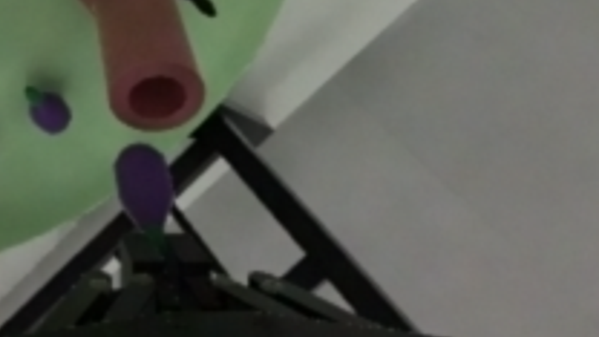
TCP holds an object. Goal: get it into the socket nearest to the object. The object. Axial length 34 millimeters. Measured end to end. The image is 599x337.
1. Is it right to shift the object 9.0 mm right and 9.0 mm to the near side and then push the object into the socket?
Not yet. Tilt the object's back end 7 degrees to the near side, pivoting on its leading end. Then make that move, and slide it straight in.

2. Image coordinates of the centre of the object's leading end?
(137, 153)

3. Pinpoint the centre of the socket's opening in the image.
(157, 97)

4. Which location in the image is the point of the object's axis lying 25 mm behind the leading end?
(154, 236)

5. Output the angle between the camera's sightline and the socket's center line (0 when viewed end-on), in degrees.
45 degrees

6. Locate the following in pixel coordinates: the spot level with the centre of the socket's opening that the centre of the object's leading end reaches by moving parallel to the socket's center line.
(132, 124)

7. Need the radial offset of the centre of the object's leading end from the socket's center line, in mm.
12.7 mm
